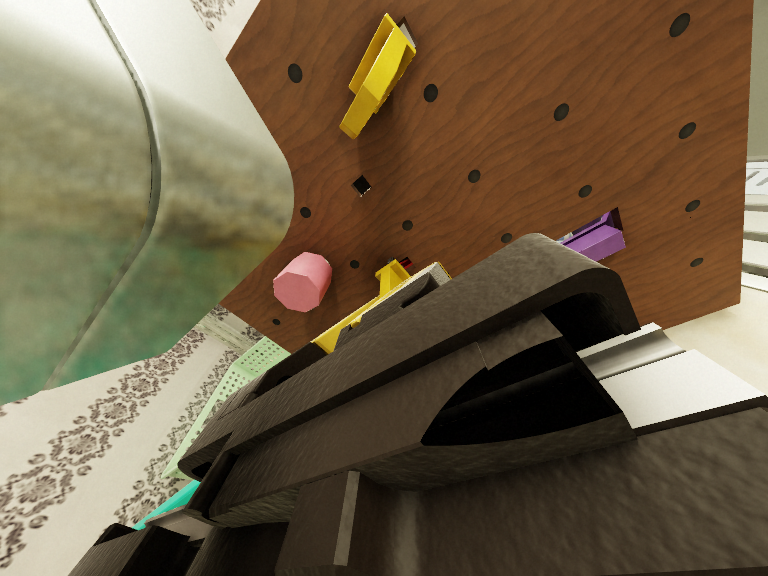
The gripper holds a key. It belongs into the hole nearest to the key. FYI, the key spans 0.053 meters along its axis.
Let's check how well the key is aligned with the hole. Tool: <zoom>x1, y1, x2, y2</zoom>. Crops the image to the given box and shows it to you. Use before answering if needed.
<zoom>330, 220, 430, 320</zoom>
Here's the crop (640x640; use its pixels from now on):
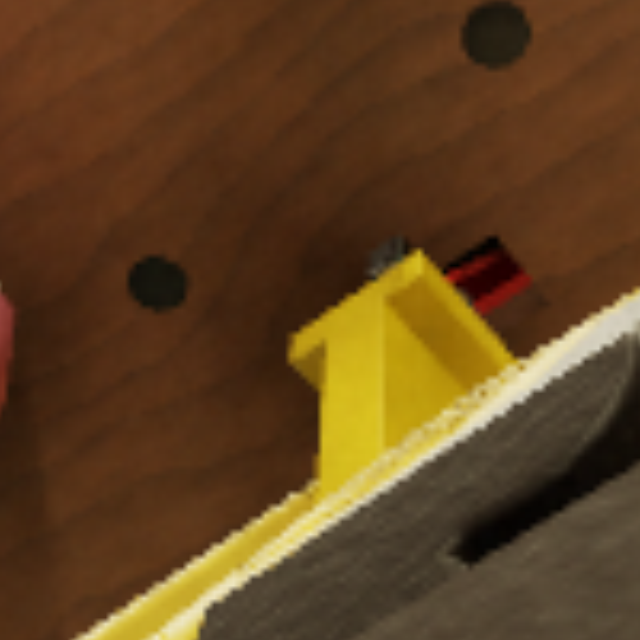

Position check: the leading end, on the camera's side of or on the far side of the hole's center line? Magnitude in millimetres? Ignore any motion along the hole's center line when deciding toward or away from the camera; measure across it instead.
2.5 mm to the camera's side

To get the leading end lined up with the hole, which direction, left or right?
Right

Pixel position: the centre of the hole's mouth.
x=446, y=318

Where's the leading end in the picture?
x=434, y=300

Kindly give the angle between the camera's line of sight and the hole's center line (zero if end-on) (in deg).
28.7

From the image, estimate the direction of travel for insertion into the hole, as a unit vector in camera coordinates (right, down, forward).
[0.04, -0.55, 0.84]

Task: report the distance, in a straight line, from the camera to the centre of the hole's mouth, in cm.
14.2 cm

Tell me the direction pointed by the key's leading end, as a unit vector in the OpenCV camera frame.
[0.02, -0.59, 0.81]

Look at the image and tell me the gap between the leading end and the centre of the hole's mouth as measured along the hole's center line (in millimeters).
1.1

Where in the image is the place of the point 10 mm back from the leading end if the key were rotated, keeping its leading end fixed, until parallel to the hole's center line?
x=436, y=353

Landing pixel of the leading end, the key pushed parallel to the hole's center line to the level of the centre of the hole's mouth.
x=434, y=295
